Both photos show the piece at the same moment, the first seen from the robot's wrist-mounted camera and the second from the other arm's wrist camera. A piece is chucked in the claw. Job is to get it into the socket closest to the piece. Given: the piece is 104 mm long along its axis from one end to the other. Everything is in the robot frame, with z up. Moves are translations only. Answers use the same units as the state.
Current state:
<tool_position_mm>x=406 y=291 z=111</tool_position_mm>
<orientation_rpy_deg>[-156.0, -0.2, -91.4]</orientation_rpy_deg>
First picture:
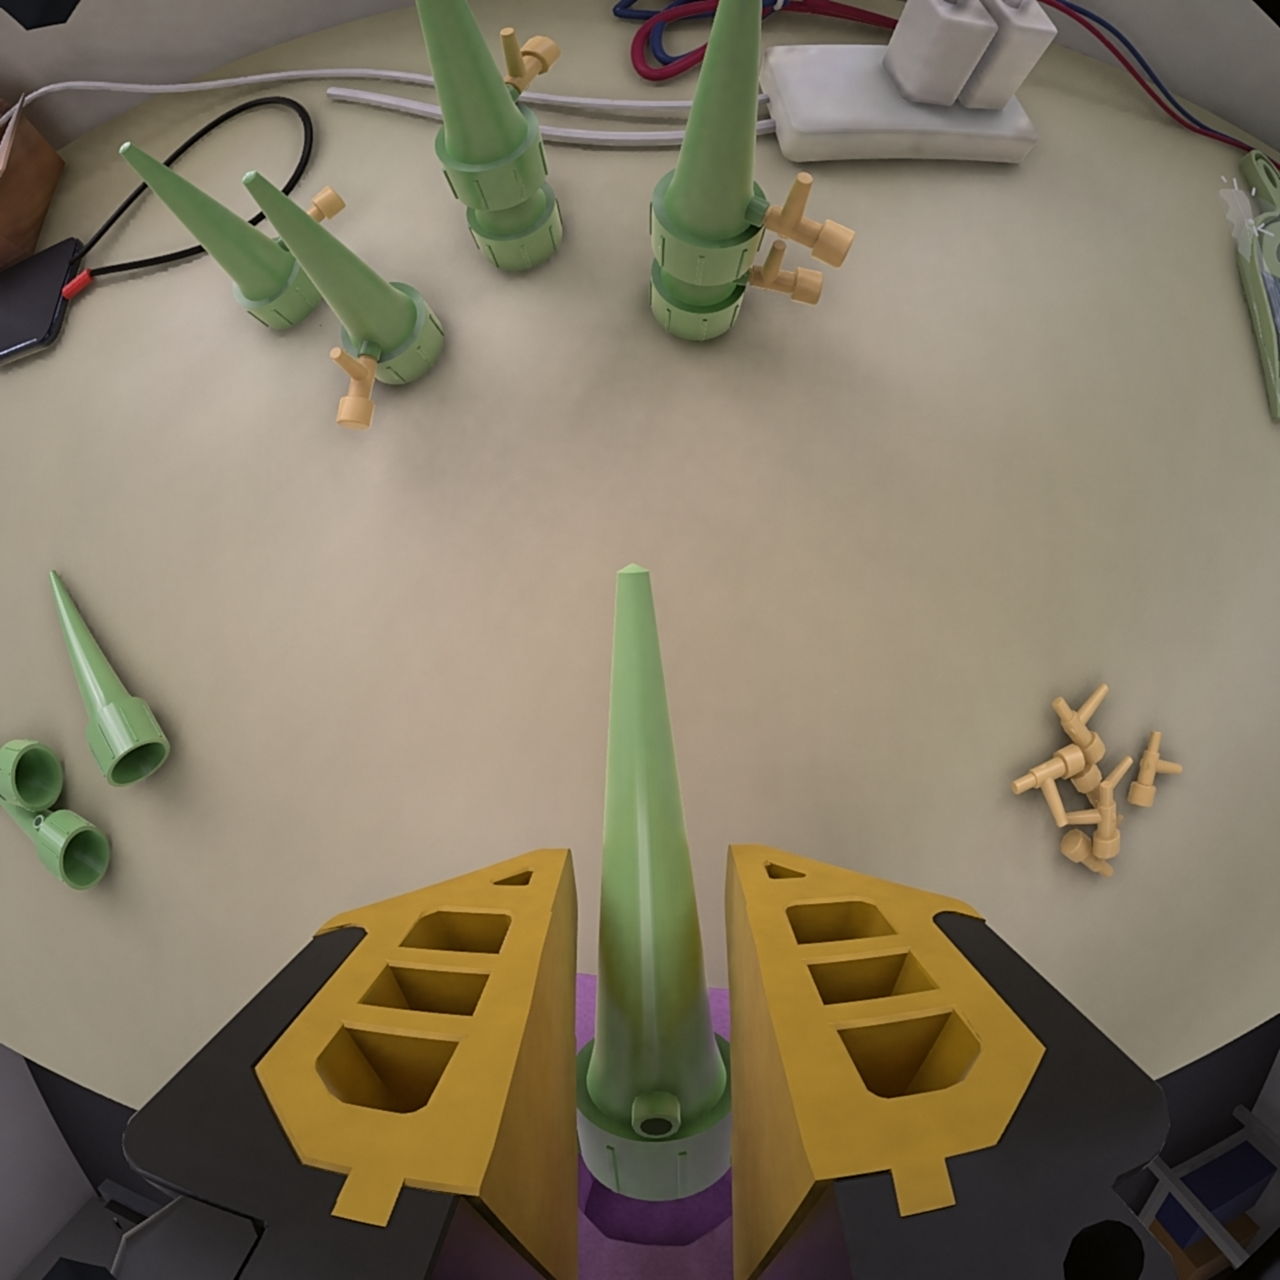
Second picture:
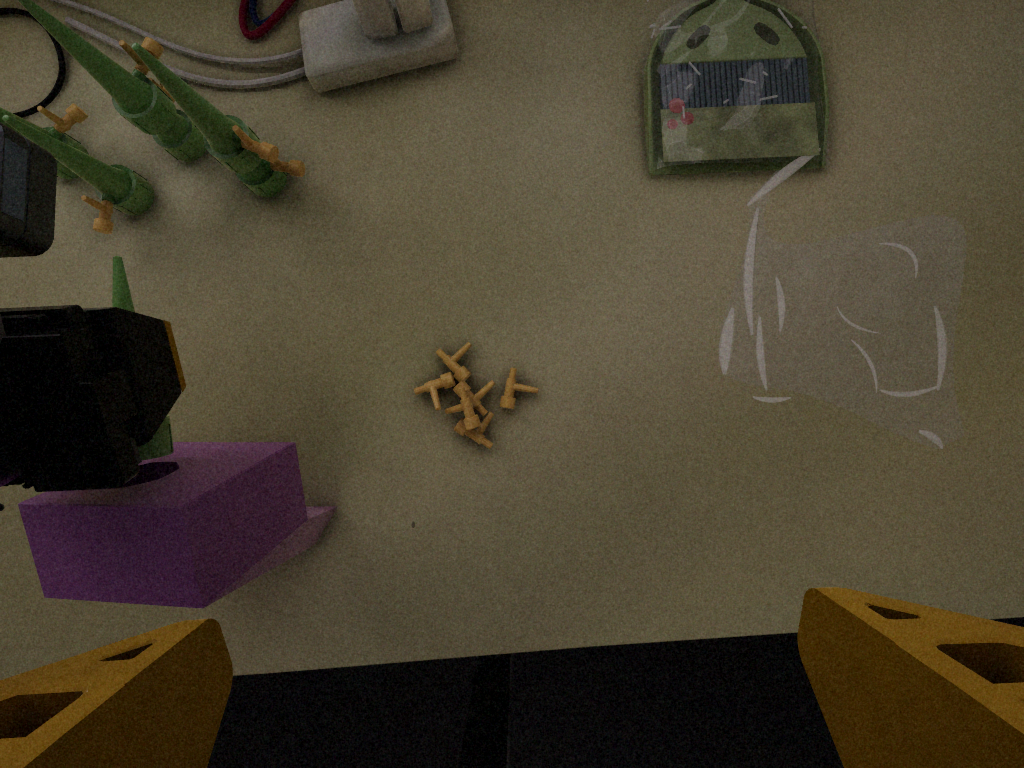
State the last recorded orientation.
[-156.0, -0.2, -91.4]
